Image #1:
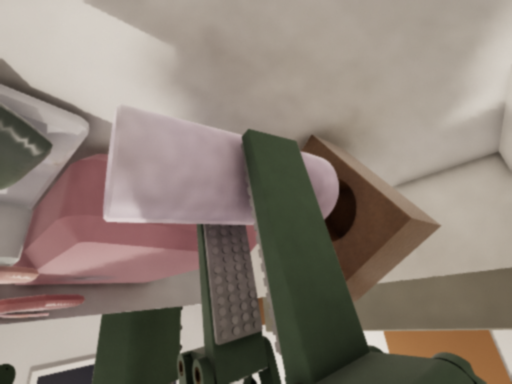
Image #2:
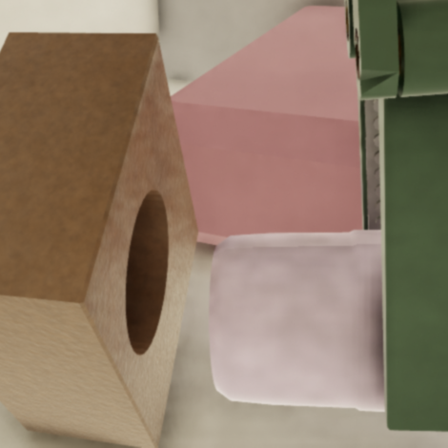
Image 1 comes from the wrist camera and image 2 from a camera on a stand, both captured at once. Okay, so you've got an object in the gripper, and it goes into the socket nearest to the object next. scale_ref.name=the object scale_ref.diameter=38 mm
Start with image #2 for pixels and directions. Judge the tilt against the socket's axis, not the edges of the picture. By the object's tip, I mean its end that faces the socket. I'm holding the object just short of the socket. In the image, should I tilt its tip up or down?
Up
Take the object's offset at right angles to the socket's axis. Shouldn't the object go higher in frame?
Yes
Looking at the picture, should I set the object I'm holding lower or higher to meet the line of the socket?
higher
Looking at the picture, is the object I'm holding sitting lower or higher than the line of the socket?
lower
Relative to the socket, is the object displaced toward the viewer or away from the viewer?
Toward the viewer
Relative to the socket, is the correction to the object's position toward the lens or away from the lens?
Away from the lens
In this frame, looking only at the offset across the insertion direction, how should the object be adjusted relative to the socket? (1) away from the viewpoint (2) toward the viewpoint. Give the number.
1
